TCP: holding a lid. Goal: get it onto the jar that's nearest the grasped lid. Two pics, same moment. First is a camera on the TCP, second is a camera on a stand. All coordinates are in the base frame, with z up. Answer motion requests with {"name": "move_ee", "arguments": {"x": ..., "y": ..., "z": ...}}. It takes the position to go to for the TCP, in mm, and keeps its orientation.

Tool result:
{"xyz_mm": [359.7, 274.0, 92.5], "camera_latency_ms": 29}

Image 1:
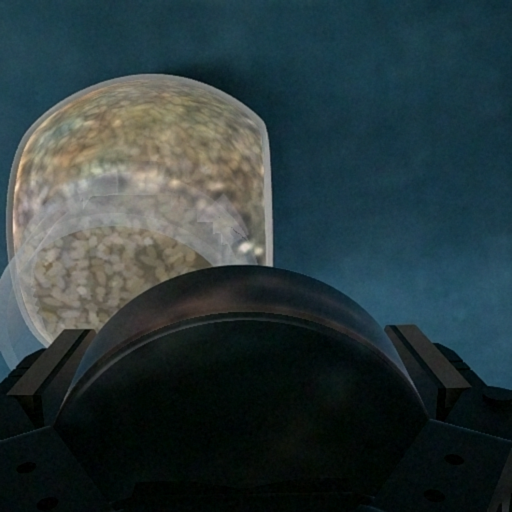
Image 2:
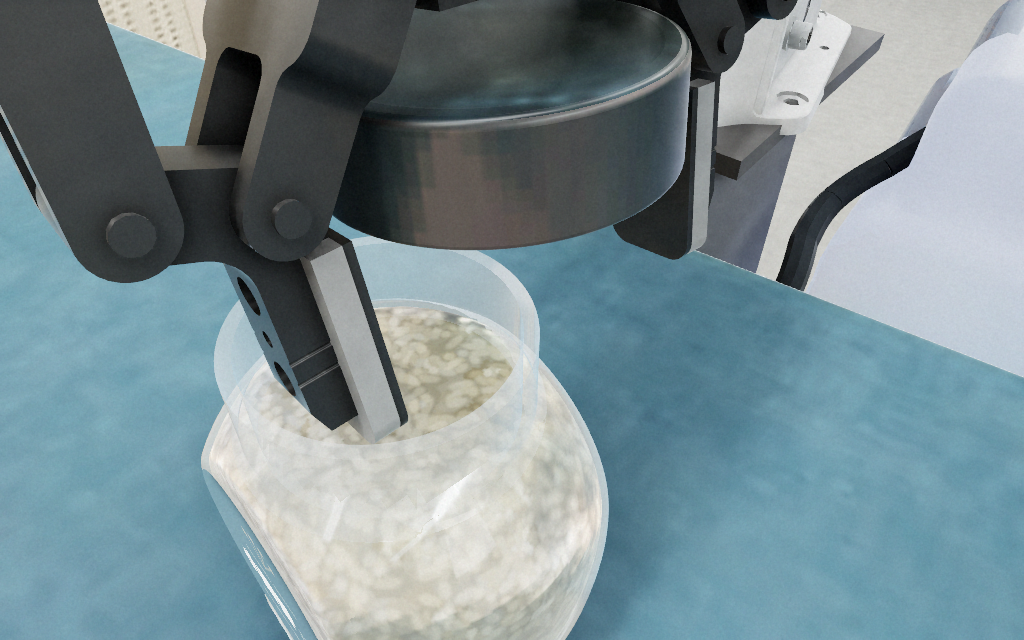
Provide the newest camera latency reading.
29 ms
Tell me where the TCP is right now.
[359.7, 274.0, 92.5]
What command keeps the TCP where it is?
{"name": "move_ee", "arguments": {"x": 359.7, "y": 274.0, "z": 92.5}}
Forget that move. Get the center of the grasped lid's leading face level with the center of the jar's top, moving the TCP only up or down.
{"name": "move_ee", "arguments": {"x": 359.7, "y": 274.0, "z": 64.3}}
